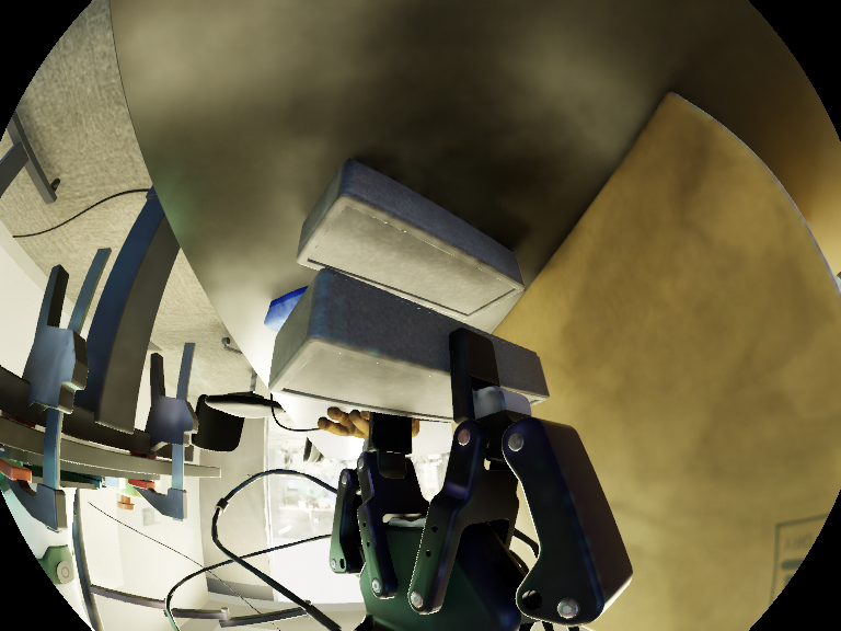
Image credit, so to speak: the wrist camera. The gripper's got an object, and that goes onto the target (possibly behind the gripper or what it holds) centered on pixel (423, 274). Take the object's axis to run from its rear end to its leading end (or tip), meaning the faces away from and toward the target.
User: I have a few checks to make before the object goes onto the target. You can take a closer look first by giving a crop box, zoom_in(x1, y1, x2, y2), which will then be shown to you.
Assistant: zoom_in(150, 40, 640, 530)
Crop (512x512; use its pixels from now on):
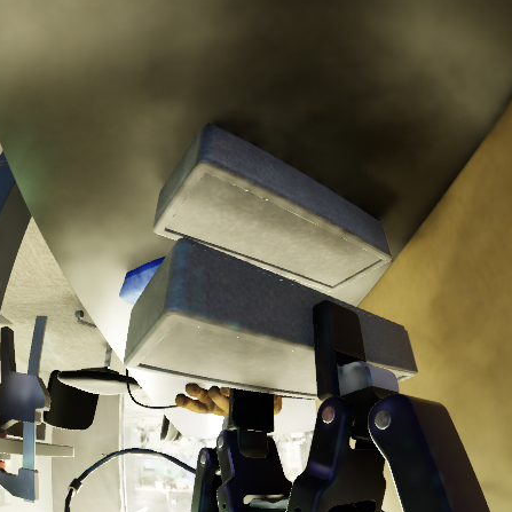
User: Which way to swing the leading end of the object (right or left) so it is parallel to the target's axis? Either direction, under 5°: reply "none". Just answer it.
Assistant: none
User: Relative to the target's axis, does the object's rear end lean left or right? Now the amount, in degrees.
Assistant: Right, 0.3°
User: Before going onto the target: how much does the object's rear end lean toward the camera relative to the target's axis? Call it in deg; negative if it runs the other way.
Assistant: 6.0
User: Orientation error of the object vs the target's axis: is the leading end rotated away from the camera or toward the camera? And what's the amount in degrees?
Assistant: Away, 6.0°
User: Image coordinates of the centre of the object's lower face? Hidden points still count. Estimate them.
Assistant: [286, 318]
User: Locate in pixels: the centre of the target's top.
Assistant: [286, 245]
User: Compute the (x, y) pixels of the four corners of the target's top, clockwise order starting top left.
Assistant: [200, 157], [396, 258], [332, 293], [149, 232]
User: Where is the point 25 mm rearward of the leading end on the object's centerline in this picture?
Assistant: [291, 370]
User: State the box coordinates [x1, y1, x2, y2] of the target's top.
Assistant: [149, 157, 396, 293]
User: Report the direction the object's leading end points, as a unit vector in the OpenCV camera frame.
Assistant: [-0.08, -0.83, 0.55]
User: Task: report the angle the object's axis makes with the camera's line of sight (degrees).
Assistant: 61.7°
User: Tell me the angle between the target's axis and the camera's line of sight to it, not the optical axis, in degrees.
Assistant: 55.1°
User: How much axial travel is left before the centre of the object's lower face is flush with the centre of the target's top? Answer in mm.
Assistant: 39.9 mm
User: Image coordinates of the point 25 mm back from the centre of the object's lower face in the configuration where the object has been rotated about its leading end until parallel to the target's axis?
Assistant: [291, 371]
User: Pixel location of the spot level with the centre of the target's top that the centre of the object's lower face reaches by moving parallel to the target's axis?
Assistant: [279, 245]
